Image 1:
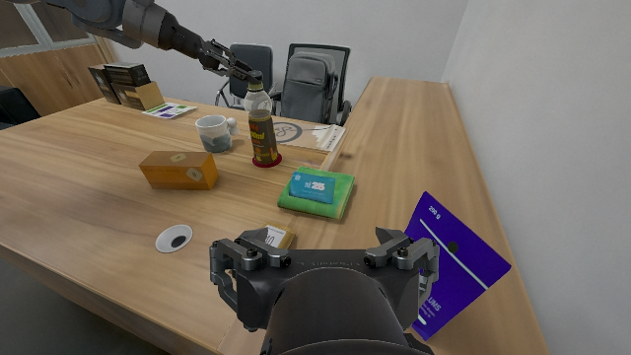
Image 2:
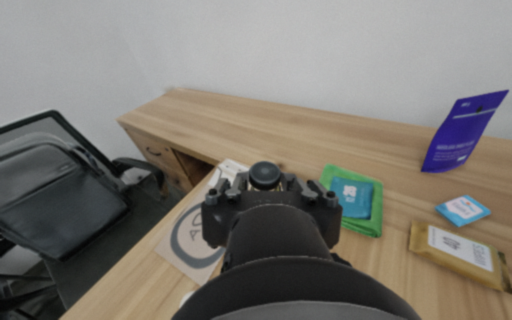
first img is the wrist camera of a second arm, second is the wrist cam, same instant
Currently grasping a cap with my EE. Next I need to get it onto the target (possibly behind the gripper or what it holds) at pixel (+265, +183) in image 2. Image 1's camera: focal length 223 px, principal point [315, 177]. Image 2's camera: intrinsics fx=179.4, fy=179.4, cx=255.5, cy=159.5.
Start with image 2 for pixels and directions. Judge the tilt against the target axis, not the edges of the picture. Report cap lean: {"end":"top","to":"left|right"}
{"end":"top","to":"right"}
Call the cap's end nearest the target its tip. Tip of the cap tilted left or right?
Left
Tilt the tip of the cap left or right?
Right
